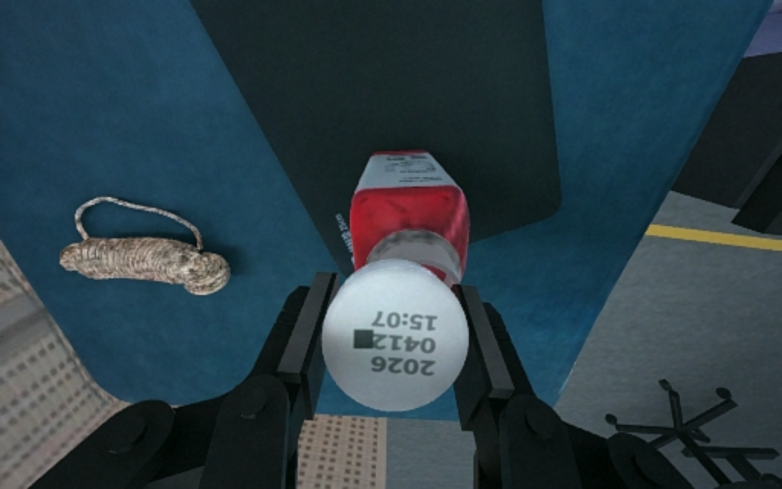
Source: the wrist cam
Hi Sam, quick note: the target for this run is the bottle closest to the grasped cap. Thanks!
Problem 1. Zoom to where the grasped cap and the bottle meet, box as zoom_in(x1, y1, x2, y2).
zoom_in(220, 209, 500, 489)
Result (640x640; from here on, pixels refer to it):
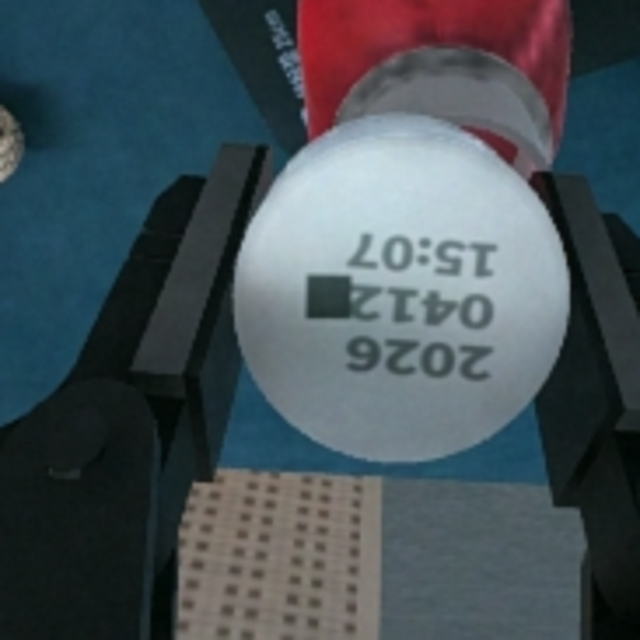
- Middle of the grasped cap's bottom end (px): (396, 254)
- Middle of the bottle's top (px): (449, 207)
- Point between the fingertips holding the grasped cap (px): (398, 226)
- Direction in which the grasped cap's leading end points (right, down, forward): [-0.04, -0.04, 1.00]
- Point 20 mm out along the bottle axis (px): (462, 306)
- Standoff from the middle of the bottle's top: 10.9 mm
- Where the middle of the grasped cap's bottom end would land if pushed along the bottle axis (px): (396, 205)

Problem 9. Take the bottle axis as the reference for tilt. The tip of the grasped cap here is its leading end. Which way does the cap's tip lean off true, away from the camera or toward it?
Away

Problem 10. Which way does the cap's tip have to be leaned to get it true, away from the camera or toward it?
Toward

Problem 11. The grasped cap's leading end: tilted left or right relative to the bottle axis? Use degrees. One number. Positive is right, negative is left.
-4

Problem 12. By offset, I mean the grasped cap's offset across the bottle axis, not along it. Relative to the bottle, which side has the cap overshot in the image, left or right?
Left

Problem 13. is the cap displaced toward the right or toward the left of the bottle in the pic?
toward the left
